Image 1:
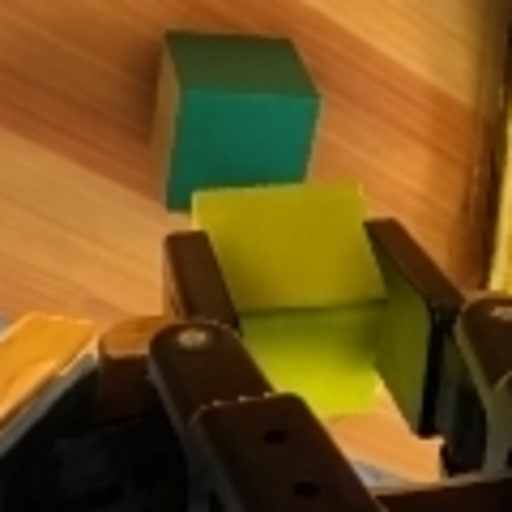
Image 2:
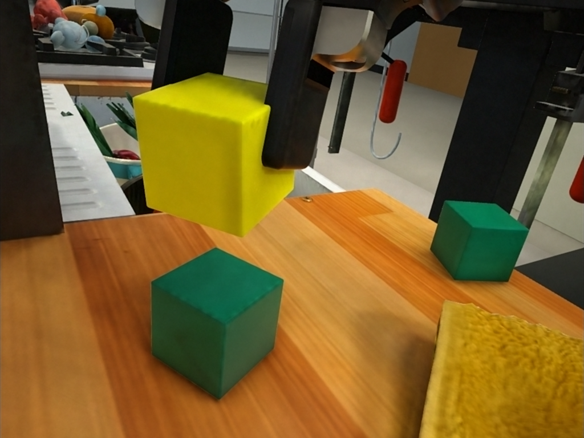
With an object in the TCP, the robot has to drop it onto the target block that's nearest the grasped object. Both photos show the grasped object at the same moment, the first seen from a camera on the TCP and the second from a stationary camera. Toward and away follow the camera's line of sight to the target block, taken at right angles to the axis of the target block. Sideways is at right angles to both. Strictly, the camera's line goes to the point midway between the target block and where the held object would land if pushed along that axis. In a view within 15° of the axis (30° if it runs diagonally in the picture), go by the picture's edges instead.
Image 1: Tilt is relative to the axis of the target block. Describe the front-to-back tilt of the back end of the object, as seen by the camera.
Leaning away from the camera

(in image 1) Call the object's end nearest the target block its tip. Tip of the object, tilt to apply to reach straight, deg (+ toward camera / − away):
-6°

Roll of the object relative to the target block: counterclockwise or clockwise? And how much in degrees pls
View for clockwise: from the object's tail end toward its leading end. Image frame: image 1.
8 deg counterclockwise

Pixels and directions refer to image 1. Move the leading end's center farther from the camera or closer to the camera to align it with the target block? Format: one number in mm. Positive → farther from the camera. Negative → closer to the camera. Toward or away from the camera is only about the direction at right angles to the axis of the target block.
-2

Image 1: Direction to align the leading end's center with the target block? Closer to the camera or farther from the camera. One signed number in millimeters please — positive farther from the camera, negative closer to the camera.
-2

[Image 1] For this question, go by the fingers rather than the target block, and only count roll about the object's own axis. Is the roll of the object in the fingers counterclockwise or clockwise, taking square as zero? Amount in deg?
2 deg counterclockwise
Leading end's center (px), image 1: [272, 245]
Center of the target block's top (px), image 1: [242, 156]
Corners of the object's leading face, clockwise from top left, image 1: [193, 189], [357, 178], [340, 293], [192, 305]
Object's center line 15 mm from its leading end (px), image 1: [285, 304]
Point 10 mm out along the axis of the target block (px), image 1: [251, 182]
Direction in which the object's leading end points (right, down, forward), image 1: [-0.03, -0.63, 0.78]
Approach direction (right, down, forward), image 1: [-0.04, -0.53, 0.85]
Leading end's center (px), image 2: [224, 198]
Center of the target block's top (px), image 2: [219, 279]
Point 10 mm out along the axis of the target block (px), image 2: [222, 251]
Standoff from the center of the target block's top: 28 mm
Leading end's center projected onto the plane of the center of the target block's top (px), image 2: [218, 283]
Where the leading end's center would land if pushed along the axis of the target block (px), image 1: [245, 163]

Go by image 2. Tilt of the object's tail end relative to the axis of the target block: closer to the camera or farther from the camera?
Closer

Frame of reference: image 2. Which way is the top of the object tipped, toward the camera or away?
toward

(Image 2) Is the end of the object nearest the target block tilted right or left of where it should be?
right

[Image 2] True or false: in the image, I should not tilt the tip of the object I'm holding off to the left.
False
